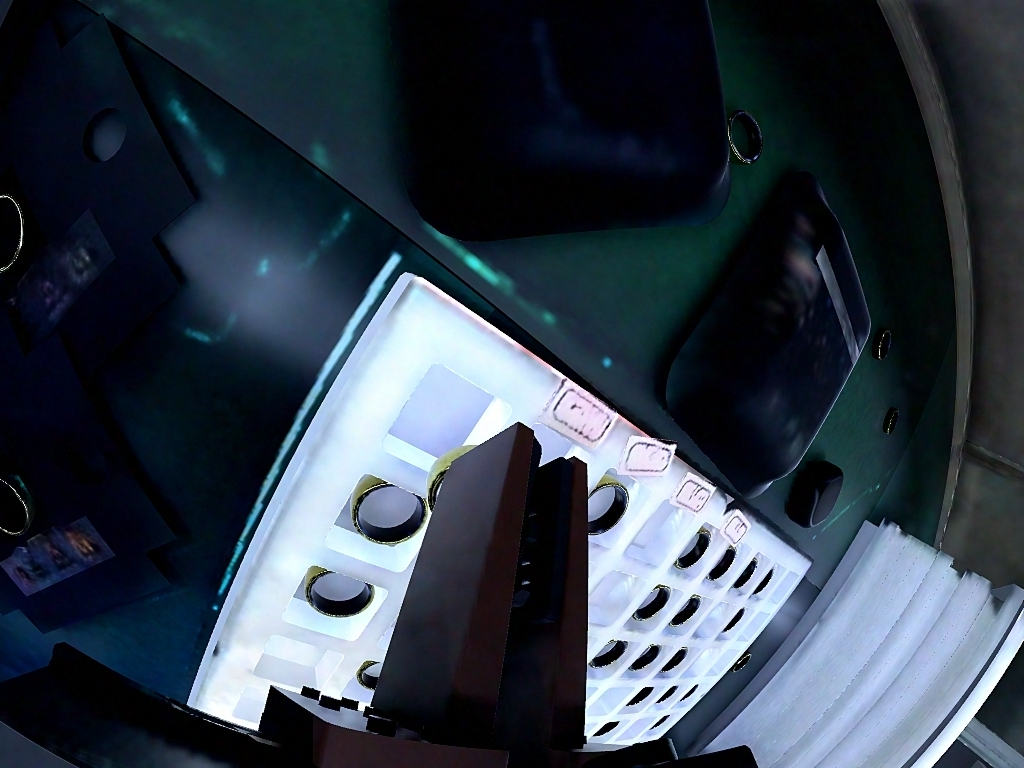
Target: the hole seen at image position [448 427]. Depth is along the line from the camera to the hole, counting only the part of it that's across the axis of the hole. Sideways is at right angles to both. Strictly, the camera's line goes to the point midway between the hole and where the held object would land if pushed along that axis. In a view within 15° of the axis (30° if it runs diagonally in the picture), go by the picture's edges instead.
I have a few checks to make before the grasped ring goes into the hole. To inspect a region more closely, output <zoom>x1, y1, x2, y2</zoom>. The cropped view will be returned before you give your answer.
<zoom>290, 290, 610, 610</zoom>
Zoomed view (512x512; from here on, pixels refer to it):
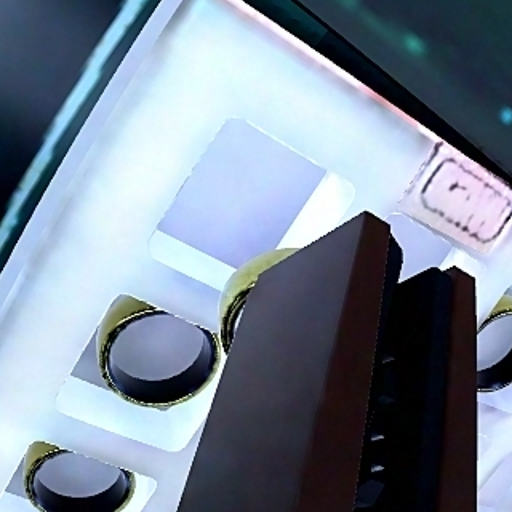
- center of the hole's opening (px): [253, 220]
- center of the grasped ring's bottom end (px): [287, 305]
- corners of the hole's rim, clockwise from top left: [230, 112], [358, 189], [274, 313], [143, 251]
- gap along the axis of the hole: 9 mm
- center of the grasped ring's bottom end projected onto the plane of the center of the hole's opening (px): [272, 280]
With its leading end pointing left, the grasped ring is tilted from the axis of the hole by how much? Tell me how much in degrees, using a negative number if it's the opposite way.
-10
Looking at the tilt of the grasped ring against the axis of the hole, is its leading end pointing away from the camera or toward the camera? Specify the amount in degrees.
1° toward
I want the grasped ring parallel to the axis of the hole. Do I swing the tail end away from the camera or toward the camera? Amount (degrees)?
1° toward
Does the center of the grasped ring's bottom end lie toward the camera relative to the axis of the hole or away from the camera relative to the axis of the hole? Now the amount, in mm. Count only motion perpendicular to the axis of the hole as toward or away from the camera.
12 mm away
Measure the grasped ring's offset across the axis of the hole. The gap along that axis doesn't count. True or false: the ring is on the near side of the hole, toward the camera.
False
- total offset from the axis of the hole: 13 mm
